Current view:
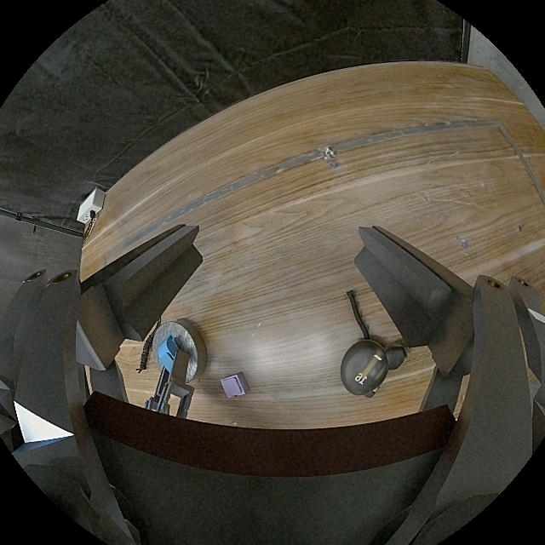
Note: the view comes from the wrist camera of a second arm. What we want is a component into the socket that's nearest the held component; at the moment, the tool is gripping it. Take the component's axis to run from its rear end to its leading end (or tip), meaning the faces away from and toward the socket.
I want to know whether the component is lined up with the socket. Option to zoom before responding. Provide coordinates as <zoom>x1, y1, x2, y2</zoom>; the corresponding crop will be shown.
<zoom>120, 310, 220, 410</zoom>
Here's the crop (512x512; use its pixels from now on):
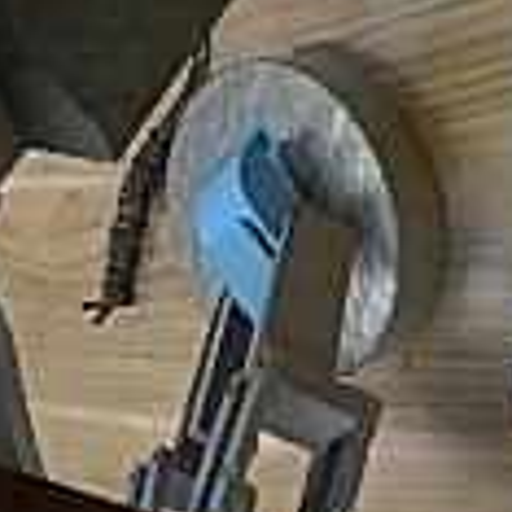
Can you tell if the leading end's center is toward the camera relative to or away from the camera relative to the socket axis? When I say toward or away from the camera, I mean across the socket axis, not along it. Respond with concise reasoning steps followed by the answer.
Leading end at [278, 222], socket at [269, 224]
Gap along the axis ≈ 12.7 mm
Pushed straight in, it lands at [305, 217]
Its miss has a component of 36.9 px toward the camera
Scale that way ≈ 2.07 px/mm
Offset = 36.9 / 2.07 = 17.8 mm
Answer: Toward
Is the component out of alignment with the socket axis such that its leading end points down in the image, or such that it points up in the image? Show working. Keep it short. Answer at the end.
Leading end at [278, 222]
20 mm back along its center line: [237, 247]
If it were straight, that would be at [233, 230]
The difference has a component of 17.9 px down in the image
At about 3.33 px/mm, that's 17.9 / 3.33 = 5.4 mm
Its rear end leans asin(5.4 / 20) = 16° that way, so its leading end points up in the image
Answer: Up
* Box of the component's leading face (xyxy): [213, 137, 350, 302]
